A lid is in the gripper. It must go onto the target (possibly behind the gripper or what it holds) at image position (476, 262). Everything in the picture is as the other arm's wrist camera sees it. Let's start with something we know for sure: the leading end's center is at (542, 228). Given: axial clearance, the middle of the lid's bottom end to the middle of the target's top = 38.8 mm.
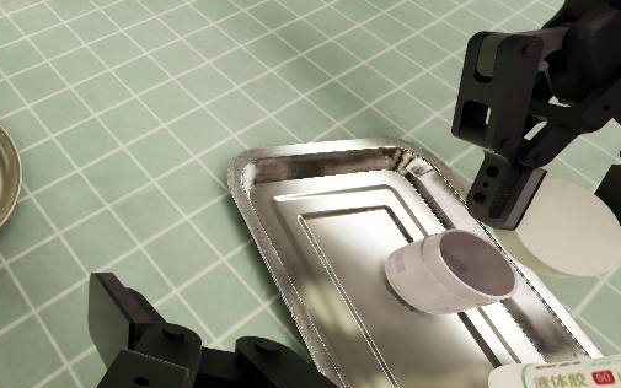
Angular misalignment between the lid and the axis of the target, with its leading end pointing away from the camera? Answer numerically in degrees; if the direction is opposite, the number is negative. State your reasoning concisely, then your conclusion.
If it were straight, the lid would be seen about 57° from end-on
It's seen about 47° from end-on
Its tail end leans 57 - 47 = 10° nearer to the camera, so its leading end points further from the camera
Answer: +10
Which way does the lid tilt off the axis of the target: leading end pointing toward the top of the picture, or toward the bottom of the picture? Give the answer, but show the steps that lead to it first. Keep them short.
Leading end at (542, 228)
10 mm back along its center line: (564, 226)
If it were straight, that would be at (563, 221)
The difference has a component of 5.8 px toward the bottom of the picture
At about 2.43 px/mm, that's 5.8 / 2.43 = 2.4 mm
Its tail end leans asin(2.4 / 10) = 14° that way, so its leading end points toward the top of the picture
Answer: Up
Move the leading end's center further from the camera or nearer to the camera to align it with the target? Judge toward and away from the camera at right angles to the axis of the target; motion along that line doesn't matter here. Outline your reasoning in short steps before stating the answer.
Leading end at (542, 228), target at (476, 262)
Gap along the axis ≈ 38.8 mm
Pushed straight on, it lands at (475, 252)
Its miss has a component of 7.1 px further from the camera
Scale that way ≈ 1.25 px/mm
Offset = 7.1 / 1.25 = 5.7 mm
Answer: Nearer
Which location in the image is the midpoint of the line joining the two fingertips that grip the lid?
(549, 222)
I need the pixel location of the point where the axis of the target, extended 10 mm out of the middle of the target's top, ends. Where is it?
(492, 257)
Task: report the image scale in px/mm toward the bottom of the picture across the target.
2.0
